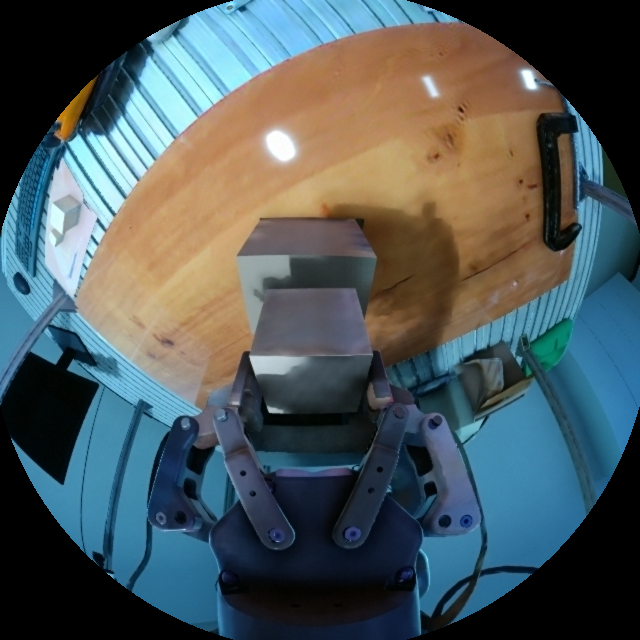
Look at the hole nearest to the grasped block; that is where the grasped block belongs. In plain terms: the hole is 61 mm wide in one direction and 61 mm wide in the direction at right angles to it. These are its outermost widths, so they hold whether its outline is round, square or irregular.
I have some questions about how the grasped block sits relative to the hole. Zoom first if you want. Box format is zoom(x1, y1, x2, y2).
zoom(220, 310, 400, 490)
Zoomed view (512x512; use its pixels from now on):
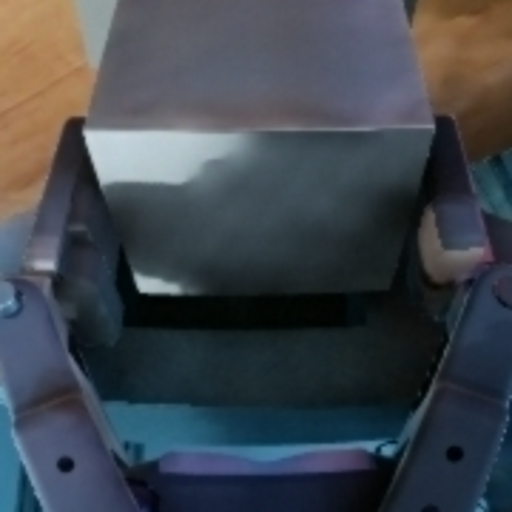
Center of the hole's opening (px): (235,219)
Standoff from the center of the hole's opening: 1.3 mm
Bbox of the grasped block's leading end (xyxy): [139, 109, 390, 293]
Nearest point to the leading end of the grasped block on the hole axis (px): (234,216)
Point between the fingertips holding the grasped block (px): (260,127)
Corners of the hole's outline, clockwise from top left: (131,127), (344,125), (366,325), (103,325)
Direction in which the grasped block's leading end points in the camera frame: [-0.01, 0.77, 0.64]
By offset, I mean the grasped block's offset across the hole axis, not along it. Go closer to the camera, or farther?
Closer.
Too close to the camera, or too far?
Too far.
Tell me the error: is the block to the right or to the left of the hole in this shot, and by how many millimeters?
To the right, 7.6 millimeters
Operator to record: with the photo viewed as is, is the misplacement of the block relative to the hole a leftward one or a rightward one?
Rightward
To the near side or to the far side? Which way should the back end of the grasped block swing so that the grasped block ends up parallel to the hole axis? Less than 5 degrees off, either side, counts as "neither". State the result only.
neither
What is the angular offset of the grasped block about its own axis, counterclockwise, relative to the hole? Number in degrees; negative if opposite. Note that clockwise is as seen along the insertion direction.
0
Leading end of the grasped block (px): (263,194)
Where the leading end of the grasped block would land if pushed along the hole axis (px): (263,197)
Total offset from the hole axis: 9.9 mm
